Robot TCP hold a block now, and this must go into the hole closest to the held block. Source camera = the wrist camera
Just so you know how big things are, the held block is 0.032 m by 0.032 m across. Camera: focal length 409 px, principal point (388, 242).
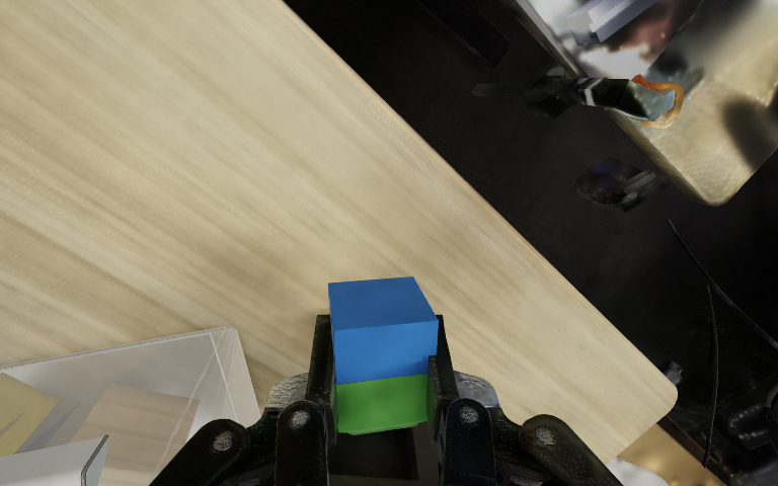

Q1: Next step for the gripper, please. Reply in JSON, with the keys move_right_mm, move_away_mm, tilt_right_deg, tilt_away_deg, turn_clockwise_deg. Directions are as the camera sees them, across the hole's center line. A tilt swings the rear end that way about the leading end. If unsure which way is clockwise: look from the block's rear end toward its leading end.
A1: {"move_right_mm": 0.1, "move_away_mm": 0.4, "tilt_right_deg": 8, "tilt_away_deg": 2, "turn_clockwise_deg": 8}
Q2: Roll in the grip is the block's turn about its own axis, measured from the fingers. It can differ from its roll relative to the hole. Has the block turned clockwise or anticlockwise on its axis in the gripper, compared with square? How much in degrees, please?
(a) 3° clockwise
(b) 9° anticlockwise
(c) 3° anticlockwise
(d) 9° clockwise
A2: b
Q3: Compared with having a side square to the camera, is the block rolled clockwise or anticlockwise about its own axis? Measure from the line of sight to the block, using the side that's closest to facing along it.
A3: anticlockwise
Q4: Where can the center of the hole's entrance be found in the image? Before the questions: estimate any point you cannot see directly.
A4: (372, 439)
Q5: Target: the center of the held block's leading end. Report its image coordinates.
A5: (378, 403)
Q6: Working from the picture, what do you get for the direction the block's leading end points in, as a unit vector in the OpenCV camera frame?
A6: [-0.01, 0.94, 0.35]
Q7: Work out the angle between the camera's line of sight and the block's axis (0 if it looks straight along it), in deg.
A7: 48°
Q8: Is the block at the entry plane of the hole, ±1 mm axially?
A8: no
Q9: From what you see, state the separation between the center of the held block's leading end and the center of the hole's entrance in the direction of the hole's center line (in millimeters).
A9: 17.7 mm
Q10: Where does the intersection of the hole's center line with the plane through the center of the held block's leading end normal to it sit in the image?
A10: (379, 403)
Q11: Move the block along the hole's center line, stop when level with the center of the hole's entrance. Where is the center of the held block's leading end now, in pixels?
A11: (372, 440)
